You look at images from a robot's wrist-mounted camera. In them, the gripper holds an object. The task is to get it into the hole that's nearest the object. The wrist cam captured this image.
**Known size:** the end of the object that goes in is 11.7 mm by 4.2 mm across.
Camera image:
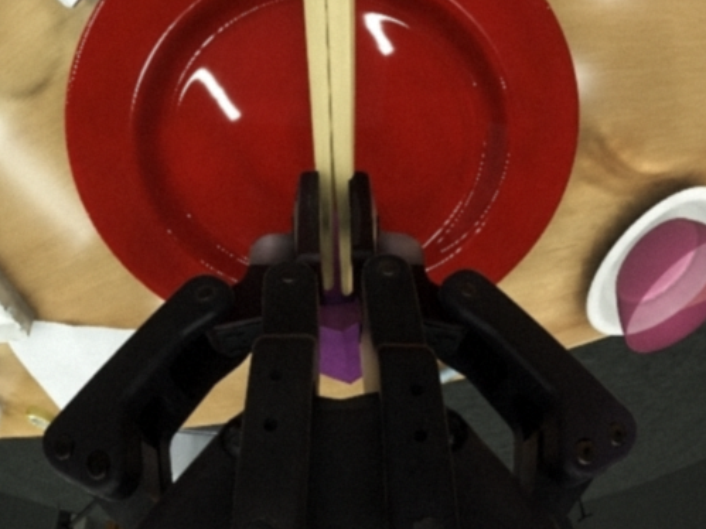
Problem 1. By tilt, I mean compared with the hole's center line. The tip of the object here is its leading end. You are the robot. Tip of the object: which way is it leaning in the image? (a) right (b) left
b
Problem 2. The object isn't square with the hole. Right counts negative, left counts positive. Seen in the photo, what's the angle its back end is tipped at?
-6°
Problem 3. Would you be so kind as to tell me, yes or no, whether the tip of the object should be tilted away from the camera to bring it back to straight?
No
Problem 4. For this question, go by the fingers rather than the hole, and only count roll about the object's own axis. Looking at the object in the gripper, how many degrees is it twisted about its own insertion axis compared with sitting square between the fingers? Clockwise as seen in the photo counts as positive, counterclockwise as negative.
23°
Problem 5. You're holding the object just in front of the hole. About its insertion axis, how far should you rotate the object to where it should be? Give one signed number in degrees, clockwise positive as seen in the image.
-26°
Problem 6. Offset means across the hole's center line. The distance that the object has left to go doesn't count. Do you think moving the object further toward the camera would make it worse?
No
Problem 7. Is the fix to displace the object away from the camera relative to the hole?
No
